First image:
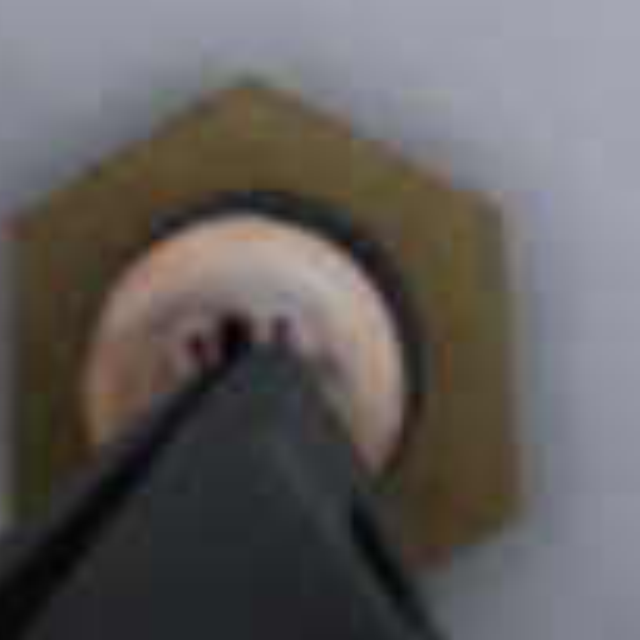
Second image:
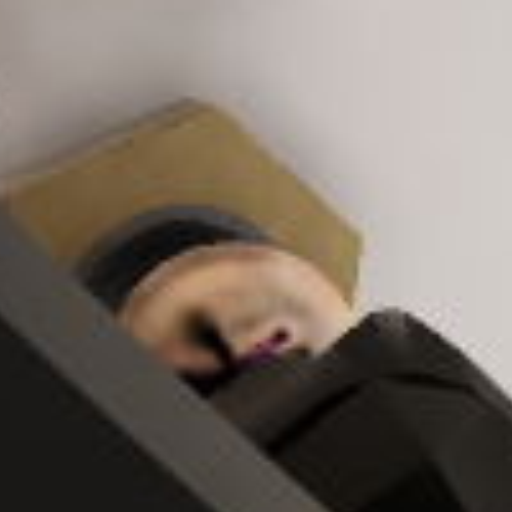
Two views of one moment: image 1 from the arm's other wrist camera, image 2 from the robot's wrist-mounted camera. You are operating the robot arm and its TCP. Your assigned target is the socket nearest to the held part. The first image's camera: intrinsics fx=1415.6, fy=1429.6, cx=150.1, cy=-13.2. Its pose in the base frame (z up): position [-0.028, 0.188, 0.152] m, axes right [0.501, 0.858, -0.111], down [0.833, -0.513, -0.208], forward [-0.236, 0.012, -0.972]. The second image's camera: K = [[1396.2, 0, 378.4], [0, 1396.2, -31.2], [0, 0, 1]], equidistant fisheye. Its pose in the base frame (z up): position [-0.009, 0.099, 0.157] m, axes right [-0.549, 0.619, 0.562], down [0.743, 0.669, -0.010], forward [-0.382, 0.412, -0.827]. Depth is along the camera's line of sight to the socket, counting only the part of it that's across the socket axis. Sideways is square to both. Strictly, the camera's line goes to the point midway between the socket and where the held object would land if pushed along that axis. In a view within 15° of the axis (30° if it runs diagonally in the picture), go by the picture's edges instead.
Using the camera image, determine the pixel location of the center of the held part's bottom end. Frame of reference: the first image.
(251, 364)
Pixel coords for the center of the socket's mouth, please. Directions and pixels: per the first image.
(256, 361)
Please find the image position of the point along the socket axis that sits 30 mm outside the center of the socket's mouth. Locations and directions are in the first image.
(242, 380)
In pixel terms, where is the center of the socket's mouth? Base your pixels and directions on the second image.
(181, 334)
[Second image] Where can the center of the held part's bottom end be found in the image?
(227, 354)
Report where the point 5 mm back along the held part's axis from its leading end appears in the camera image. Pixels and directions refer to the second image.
(236, 365)
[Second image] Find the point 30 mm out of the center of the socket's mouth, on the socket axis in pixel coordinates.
(312, 396)
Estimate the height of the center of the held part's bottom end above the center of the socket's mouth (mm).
11.4
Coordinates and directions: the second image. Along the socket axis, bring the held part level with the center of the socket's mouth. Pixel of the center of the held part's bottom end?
(183, 333)
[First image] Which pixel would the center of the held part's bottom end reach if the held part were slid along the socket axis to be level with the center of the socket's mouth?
(255, 358)
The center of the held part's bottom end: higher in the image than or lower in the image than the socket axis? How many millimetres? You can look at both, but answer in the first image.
0.3 mm higher
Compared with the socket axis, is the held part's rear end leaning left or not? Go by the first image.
Yes
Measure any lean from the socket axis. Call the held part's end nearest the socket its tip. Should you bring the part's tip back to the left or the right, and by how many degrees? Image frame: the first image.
The left, 6°
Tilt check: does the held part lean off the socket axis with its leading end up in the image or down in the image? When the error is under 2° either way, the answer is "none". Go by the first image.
Up
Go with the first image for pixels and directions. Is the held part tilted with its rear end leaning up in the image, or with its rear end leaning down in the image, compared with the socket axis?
Down
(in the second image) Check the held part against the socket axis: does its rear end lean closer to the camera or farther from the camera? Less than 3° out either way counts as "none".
Closer
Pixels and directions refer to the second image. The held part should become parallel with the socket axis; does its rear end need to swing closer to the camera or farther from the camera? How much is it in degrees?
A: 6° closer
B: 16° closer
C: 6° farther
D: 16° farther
D
